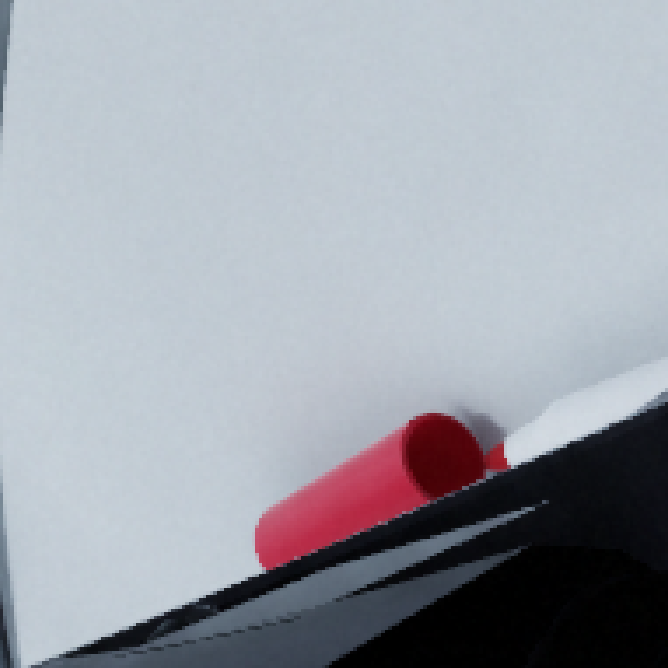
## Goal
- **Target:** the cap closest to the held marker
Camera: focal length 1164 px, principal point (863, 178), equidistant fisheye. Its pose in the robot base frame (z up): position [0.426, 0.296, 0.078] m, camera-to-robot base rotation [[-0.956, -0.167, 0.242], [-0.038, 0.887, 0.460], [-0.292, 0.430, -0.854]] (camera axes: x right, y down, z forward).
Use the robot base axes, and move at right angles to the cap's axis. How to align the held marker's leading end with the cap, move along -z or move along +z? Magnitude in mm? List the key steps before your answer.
Move down in the image ≈ -2.5 mm, along [-0.64, 0.73, 0.26]
Move farther from the camera ≈ -4.0 mm, along [-0.16, 0.20, -0.97]
z: -2.5 × 0.26 + -4.0 × -0.97 = 3.2 mm
Final answer: +z, 3.2 mm
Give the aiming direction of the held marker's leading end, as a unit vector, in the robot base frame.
[0.81, 0.58, -0.08]
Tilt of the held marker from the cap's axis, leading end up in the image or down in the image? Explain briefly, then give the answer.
Leading end at (485, 463)
10 mm back along its center line: (540, 446)
If it were straight, that would be at (538, 433)
The difference has a component of 11.9 px down in the image
At about 9.9 px/mm, that's 11.9 / 9.9 = 1.2 mm
Its rear end leans asin(1.2 / 10) = 7° that way, so its leading end points up in the image
Final answer: Up
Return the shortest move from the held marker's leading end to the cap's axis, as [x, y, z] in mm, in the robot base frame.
[2.2, -2.6, 3.2]
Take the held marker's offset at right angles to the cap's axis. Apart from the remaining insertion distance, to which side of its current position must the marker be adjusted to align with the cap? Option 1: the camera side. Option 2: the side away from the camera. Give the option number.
1
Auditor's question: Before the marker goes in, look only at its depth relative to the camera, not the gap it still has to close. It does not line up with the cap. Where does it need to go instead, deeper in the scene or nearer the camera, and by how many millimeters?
Nearer the camera, 4.0 mm
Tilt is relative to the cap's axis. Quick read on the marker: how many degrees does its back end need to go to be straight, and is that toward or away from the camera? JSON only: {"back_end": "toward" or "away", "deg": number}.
{"back_end": "away", "deg": 3}
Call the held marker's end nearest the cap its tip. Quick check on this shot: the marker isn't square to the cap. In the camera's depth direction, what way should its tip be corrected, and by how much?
Toward the camera, 3°
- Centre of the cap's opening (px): (444, 459)
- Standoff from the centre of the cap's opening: 0.9 mm
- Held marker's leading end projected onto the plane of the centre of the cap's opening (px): (481, 465)
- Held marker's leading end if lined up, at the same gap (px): (448, 457)
